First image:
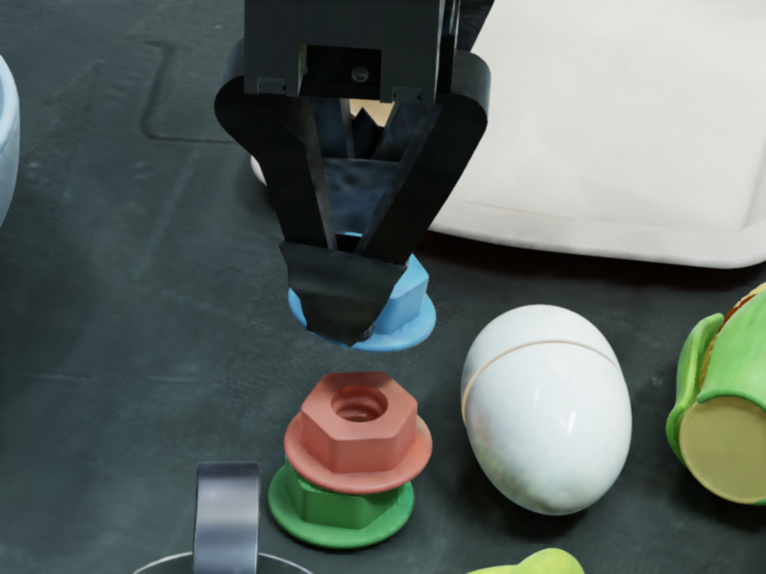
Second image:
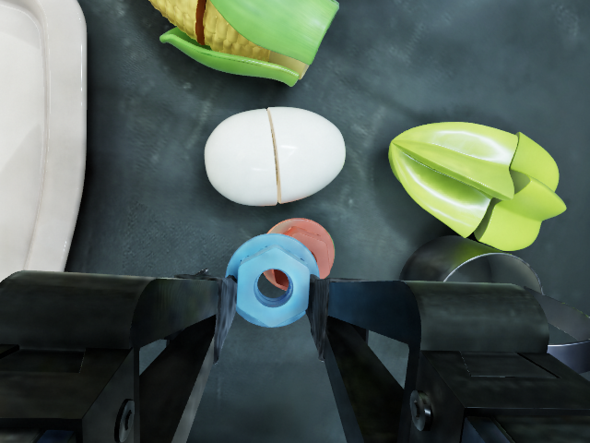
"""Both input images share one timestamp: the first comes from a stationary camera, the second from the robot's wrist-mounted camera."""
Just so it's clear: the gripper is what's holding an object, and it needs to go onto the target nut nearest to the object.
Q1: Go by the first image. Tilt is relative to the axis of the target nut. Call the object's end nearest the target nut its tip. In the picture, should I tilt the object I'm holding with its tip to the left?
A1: No
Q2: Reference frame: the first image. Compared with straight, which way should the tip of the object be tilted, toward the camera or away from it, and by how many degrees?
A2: Away from the camera, 3°
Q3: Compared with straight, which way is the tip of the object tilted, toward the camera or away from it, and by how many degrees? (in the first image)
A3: Toward the camera, 3°
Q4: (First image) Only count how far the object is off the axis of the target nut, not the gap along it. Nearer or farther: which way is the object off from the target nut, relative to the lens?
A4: Farther
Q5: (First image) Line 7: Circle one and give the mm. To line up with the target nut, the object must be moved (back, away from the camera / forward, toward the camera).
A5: Forward, toward the camera, 13.5 mm
